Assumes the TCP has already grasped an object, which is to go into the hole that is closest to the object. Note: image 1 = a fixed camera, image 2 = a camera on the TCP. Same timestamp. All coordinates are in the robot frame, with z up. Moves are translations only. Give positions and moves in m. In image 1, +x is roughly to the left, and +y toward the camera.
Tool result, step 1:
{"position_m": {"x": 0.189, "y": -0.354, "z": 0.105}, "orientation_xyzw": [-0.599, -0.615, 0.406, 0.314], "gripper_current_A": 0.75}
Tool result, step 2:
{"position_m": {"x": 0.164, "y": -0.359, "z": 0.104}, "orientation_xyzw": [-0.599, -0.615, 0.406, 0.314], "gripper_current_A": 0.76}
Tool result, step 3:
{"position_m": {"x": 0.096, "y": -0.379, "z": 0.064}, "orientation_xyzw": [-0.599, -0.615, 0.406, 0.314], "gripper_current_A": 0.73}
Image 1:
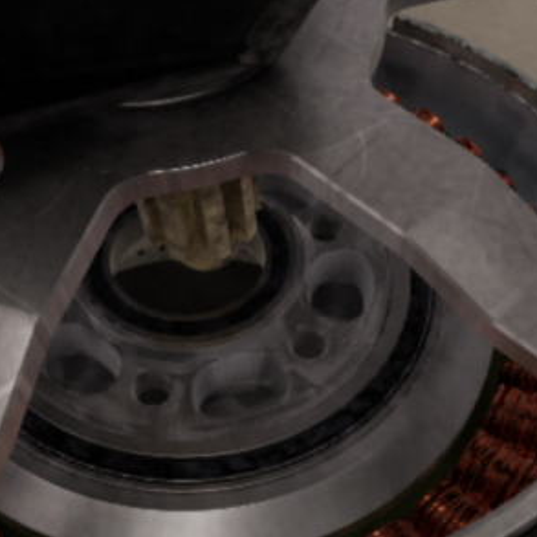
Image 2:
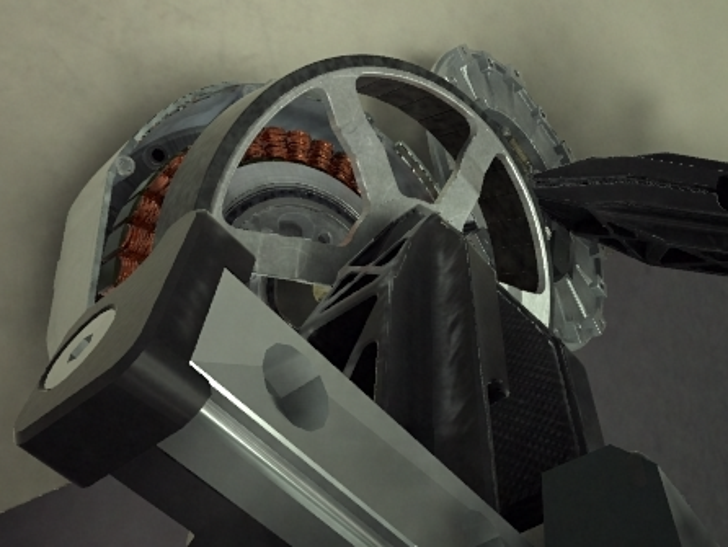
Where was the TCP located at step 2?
{"x": 0.164, "y": -0.359, "z": 0.104}
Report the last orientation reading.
[-0.599, -0.615, 0.406, 0.314]
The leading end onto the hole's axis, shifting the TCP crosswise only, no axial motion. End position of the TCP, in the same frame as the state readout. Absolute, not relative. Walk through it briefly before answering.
Now at {"x": 0.096, "y": -0.379, "z": 0.064}
Move by {"x": 0.002, "y": -0.002, "z": 0.000}
x: 0.096 + 0.002 = 0.098
y: -0.379 - 0.002 = -0.381
z: 0.064 + 0.000 = 0.064
Answer: {"x": 0.098, "y": -0.381, "z": 0.064}
